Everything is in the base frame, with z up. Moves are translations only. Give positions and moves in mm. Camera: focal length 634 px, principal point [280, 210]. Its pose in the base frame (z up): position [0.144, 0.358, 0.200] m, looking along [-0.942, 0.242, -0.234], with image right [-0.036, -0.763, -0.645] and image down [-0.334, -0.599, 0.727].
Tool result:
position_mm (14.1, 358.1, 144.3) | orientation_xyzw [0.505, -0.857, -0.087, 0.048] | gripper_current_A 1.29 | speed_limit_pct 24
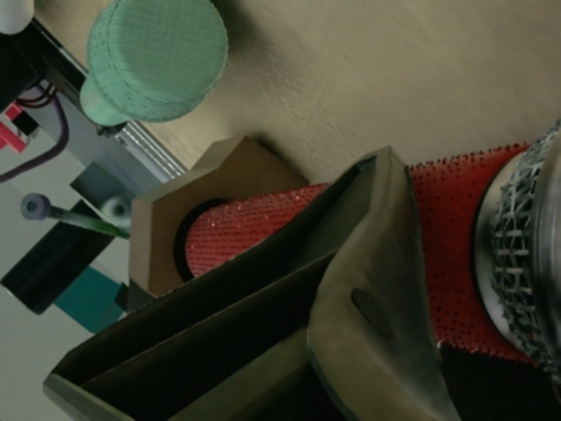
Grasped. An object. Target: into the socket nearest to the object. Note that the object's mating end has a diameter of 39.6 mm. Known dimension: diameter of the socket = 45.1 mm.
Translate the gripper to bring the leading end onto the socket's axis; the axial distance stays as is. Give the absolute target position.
(14.2, 358.3, 145.0)

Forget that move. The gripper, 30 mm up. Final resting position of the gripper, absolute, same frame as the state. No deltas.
(14.1, 358.1, 174.3)
